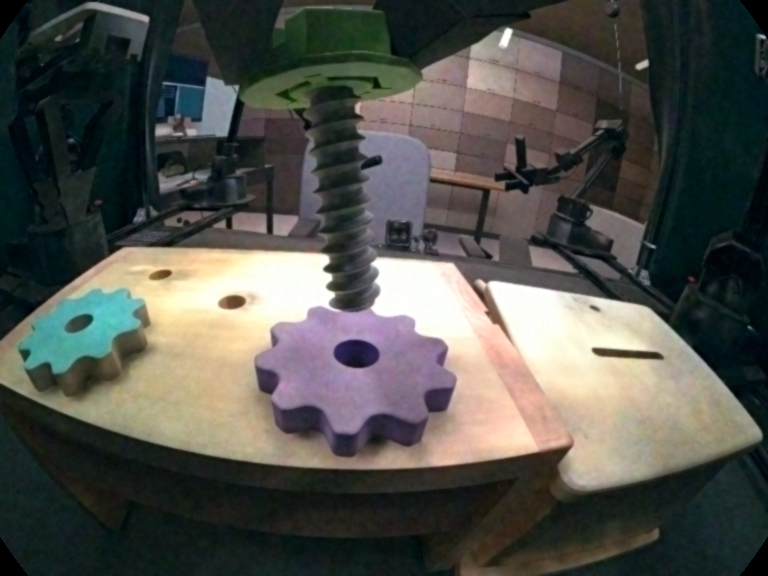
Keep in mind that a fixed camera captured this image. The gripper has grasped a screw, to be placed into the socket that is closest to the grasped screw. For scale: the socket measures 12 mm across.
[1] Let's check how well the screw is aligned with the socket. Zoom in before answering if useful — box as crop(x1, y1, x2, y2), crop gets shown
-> crop(140, 110, 490, 460)
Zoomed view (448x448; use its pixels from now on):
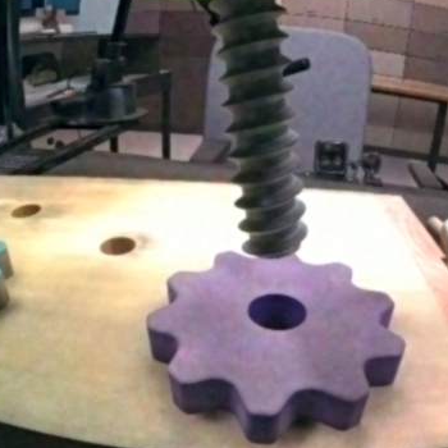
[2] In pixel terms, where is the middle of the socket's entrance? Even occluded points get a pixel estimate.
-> [277, 310]
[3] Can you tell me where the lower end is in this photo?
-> [272, 249]
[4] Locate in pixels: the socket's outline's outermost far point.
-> [278, 293]
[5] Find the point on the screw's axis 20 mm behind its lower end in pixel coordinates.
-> [257, 135]
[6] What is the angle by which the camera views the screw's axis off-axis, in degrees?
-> 65
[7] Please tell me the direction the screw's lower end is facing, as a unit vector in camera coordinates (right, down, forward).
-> [0.08, 0.92, 0.39]
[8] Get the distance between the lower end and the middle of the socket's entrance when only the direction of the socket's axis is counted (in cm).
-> 1.7
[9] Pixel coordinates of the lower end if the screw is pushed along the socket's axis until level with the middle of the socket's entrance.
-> [268, 322]
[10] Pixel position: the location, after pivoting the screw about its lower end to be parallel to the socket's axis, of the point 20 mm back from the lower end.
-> [281, 136]
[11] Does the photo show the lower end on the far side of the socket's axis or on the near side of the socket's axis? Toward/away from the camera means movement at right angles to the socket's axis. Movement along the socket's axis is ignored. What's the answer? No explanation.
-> Near side
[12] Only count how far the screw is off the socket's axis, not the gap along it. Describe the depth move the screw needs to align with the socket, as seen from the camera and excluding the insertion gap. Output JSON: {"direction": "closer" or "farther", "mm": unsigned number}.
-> {"direction": "farther", "mm": 4}
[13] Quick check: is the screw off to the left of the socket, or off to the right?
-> It's off to the left.
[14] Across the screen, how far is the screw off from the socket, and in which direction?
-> 2 mm to the left
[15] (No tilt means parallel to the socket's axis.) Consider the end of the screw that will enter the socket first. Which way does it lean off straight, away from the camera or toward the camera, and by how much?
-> Toward the camera, 3°
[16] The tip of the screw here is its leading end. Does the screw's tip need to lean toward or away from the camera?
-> It needs to lean away from the camera.
